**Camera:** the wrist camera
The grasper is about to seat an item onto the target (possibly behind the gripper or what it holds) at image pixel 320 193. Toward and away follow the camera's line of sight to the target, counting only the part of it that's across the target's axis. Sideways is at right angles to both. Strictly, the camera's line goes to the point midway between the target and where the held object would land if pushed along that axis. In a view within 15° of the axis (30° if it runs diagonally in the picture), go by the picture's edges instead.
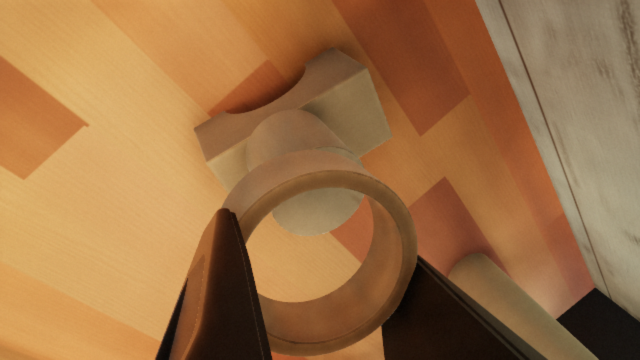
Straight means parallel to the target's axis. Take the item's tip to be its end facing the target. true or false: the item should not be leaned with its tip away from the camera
true

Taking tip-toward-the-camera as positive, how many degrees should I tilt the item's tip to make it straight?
12 degrees

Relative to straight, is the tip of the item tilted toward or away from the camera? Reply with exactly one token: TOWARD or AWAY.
AWAY

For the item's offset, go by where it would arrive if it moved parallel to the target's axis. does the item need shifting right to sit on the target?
yes

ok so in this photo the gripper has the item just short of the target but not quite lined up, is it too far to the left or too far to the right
too far to the left

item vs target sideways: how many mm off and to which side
9.1 mm, left

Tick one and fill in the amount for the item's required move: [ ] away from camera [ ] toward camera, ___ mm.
Away from camera, 9.7 mm
